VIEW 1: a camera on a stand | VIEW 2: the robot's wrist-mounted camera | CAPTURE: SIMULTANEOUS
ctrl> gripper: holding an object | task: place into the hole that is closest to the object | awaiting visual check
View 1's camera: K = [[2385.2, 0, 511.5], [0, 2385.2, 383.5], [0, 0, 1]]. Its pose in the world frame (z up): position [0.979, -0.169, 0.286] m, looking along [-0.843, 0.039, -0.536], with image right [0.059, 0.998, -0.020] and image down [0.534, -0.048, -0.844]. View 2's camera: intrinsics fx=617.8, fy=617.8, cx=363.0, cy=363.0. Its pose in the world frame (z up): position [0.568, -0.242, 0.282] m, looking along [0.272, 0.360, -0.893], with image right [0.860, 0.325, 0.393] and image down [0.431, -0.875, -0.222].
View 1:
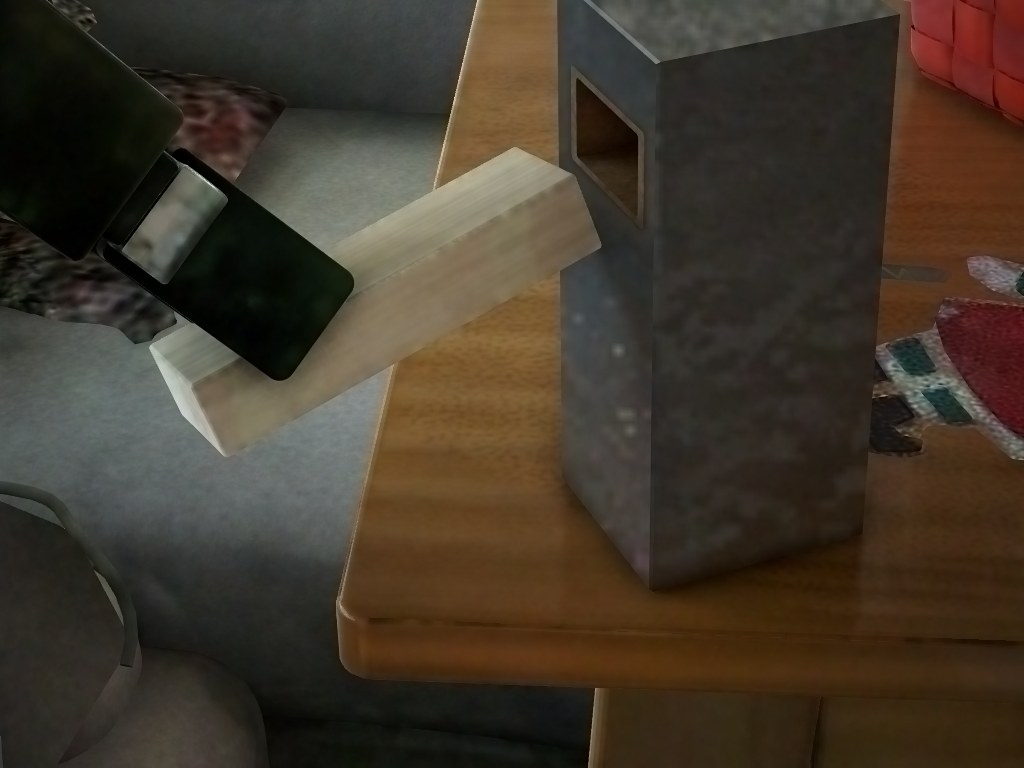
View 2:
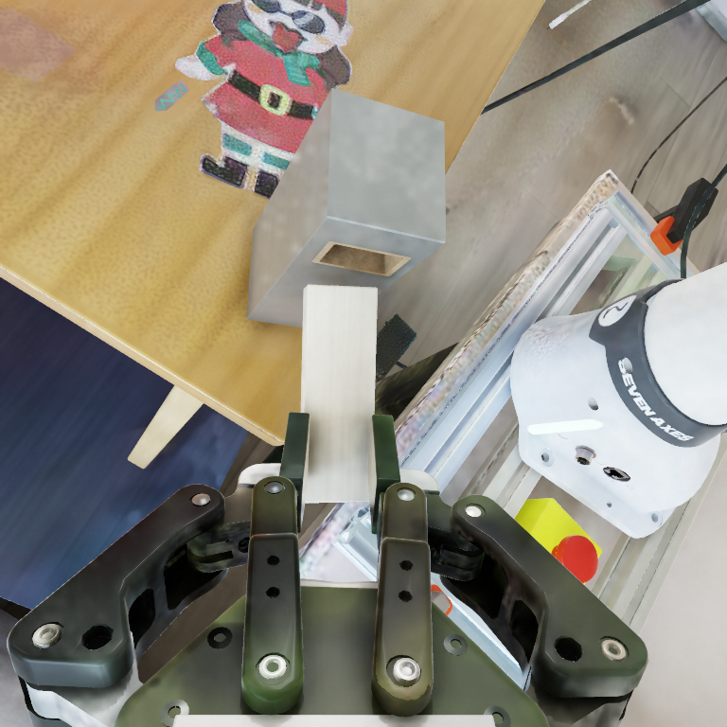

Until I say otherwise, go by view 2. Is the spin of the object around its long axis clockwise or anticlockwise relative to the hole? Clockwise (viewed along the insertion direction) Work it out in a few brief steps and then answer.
Across its leading end, its midline runs from (305, 286) to (373, 289)
Matched to the hole, that would run from (306, 285) to (371, 289)
So it's rolled about 12° anticlockwise
Answer: anticlockwise

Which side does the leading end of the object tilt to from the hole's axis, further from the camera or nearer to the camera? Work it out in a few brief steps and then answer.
If it were straight, the object would be seen about 69° from end-on
It's seen about 85° from end-on
Its back end leans 85 - 69 = 16° further from the camera, so its leading end points nearer to the camera
Answer: nearer

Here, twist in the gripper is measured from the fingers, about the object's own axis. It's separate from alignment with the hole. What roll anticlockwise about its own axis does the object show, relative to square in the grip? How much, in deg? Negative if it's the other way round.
-7

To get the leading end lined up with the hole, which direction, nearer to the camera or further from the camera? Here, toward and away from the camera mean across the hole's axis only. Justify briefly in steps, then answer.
View 2: leading end at (339, 287), hole at (361, 259)
View 1: leading end at (558, 195), hole at (606, 146)
Let g be the gap along the axis, d the offset away from view 2's camera, and s the offset to the right in view 2
s ≈ -7.2 mm
In view 2 it looks 9.8 mm out along the axis: 0.91 g + 0.41 d + 0.01 s = 9.8
In view 1 it looks 6.7 mm across the axis (down is positive): 0.99 d + 0.13 s = 6.7
Solving: g = 7.4 mm, d = 7.7 mm
Answer: nearer

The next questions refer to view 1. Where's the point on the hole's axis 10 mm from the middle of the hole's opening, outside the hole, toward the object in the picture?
(553, 157)

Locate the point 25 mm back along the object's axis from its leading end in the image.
(437, 262)

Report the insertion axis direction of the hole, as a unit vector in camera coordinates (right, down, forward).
[0.92, -0.22, 0.32]

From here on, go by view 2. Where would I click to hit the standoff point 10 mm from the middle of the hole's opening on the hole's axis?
(360, 287)

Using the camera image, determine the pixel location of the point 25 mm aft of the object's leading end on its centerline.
(338, 358)

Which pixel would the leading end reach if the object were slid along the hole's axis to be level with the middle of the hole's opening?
(340, 268)

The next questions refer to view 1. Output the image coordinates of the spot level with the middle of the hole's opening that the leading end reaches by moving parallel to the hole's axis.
(597, 187)

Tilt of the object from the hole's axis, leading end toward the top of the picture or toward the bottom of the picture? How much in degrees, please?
16° up

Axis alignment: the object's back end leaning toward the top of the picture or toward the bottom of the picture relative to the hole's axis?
down
